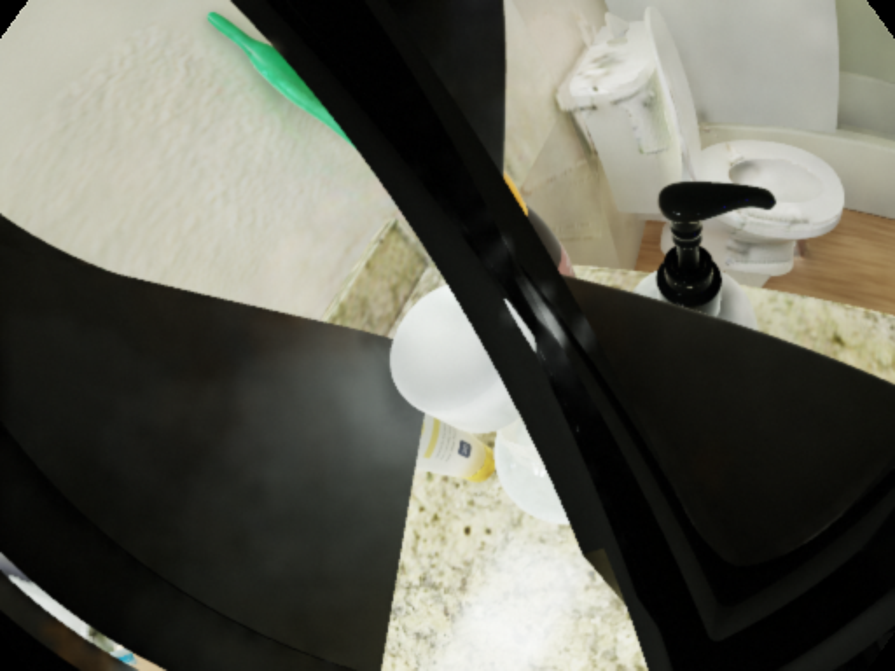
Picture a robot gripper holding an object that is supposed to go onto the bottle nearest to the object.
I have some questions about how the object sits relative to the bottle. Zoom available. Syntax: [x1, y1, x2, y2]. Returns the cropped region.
[400, 280, 660, 540]
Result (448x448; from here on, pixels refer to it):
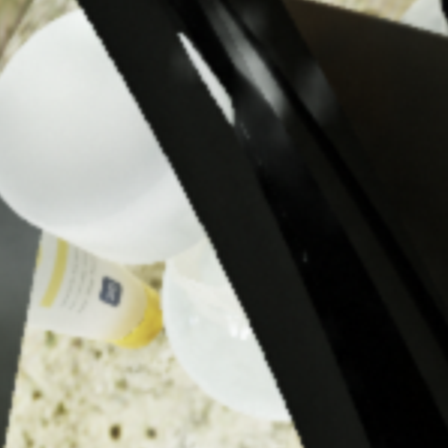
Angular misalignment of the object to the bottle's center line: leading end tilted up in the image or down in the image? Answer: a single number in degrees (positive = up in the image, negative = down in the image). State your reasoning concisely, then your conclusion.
Leading end at (144, 161)
10 mm back along its center line: (113, 134)
If it were straight, that would be at (109, 127)
The difference has a component of 7.8 px down in the image
At about 6.8 px/mm, that's 7.8 / 6.8 = 1.1 mm
Its back end leans asin(1.1 / 10) = 6° that way, so its leading end points up in the image
=> 6
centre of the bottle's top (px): (218, 232)
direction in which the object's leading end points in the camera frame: [0.47, 0.41, 0.78]
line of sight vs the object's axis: 31°
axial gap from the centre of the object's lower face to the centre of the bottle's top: 31.0 mm
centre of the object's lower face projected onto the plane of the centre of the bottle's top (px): (220, 234)
